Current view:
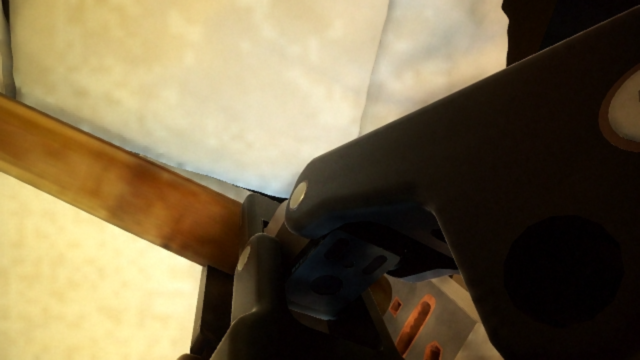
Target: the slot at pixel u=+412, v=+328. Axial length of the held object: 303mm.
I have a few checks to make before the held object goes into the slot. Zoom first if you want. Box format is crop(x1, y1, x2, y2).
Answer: crop(170, 20, 510, 360)
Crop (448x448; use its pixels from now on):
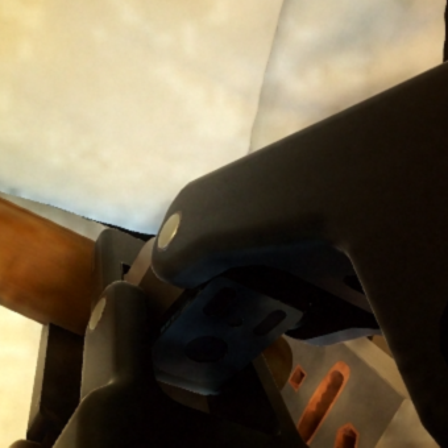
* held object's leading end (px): (279, 379)
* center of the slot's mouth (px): (319, 405)
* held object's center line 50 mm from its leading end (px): (115, 304)
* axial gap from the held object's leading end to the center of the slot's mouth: 20.2 mm
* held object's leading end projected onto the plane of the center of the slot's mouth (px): (336, 404)
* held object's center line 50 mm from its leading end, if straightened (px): (115, 306)

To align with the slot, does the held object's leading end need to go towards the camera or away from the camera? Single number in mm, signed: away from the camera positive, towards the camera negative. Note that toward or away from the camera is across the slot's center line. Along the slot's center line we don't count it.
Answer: 7.0

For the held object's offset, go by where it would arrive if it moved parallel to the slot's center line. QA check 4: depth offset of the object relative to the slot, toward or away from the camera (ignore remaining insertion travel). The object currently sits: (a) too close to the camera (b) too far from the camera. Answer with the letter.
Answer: a

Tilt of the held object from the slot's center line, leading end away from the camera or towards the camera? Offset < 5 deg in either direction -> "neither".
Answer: neither

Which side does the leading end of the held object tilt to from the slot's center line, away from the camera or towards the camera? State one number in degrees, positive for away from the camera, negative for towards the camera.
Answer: 0

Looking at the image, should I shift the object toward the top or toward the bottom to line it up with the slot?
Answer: Shift it toward the bottom of the image.

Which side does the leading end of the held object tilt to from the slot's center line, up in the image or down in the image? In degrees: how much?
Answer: down, 1 deg
